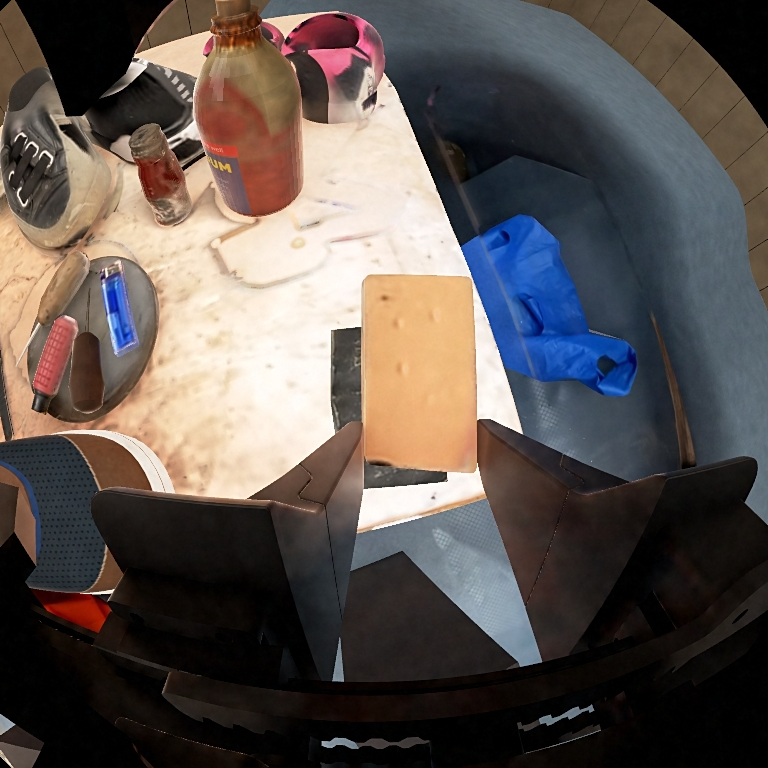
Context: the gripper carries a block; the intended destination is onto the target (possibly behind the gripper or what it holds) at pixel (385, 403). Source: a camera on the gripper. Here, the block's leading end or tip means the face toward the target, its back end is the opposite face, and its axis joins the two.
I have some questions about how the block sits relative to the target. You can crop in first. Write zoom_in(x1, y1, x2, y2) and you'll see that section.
zoom_in(210, 220, 560, 570)
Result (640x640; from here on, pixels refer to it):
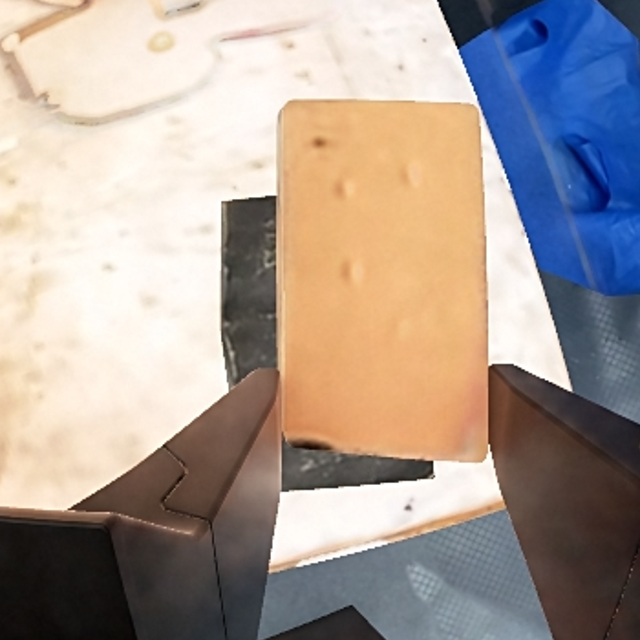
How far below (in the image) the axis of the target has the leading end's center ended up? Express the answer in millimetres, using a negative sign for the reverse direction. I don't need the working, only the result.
10.1
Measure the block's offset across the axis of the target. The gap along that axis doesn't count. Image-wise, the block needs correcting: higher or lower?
Higher
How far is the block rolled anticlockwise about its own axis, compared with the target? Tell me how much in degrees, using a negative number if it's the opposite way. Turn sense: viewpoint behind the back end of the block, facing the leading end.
-5.4
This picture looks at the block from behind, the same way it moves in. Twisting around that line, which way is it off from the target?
Clockwise.
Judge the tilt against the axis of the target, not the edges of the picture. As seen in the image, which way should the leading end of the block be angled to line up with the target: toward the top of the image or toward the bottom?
bottom
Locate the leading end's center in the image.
(371, 271)
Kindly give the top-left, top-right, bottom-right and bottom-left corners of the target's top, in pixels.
(208, 195), (393, 184), (437, 476), (238, 503)
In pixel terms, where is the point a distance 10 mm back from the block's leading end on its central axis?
(380, 264)
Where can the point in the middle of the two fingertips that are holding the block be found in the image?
(377, 396)
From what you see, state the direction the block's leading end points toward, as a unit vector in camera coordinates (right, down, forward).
[-0.07, 0.08, 0.99]
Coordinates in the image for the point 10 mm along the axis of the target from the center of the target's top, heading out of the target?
(325, 329)
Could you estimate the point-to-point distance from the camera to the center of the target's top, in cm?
23.5 cm
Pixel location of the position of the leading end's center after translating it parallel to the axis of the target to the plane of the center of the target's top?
(299, 362)
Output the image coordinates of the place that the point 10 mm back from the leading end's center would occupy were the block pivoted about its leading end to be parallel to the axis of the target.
(384, 255)
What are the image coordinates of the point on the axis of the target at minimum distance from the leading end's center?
(409, 221)
